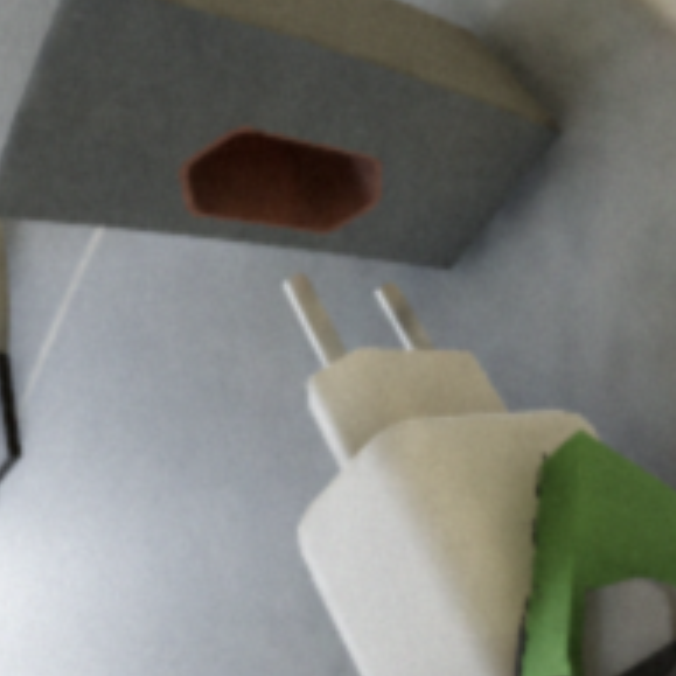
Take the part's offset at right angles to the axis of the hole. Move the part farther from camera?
No
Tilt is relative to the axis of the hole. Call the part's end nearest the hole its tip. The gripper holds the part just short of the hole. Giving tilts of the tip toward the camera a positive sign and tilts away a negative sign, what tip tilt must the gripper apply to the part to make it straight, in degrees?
-3°
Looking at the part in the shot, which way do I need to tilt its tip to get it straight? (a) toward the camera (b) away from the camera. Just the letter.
b
